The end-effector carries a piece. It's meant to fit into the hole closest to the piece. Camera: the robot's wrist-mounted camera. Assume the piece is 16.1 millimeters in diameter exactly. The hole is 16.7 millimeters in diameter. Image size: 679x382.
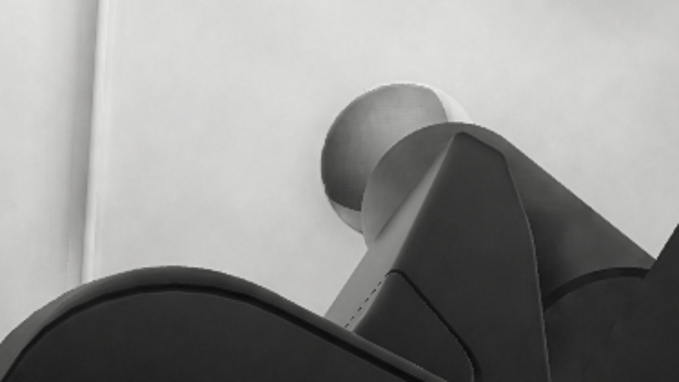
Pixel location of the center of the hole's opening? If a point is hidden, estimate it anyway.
(401, 162)
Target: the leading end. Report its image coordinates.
(449, 210)
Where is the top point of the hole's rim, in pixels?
(400, 83)
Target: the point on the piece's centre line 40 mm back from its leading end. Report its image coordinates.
(578, 346)
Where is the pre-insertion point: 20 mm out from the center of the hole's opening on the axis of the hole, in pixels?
(443, 203)
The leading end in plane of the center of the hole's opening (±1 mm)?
no
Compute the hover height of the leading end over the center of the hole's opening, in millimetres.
33.0 mm
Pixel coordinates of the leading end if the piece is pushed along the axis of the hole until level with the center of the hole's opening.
(378, 141)
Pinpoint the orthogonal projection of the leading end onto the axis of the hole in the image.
(476, 235)
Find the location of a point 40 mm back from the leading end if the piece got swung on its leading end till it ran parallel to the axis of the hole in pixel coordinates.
(579, 336)
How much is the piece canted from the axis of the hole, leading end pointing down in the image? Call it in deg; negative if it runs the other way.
-1
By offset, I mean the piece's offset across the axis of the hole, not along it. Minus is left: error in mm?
-2.4 mm
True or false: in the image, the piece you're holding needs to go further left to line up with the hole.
False
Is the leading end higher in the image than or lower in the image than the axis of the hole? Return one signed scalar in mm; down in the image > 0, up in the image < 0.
-2.4
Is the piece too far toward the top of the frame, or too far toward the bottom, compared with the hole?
Too far toward the top
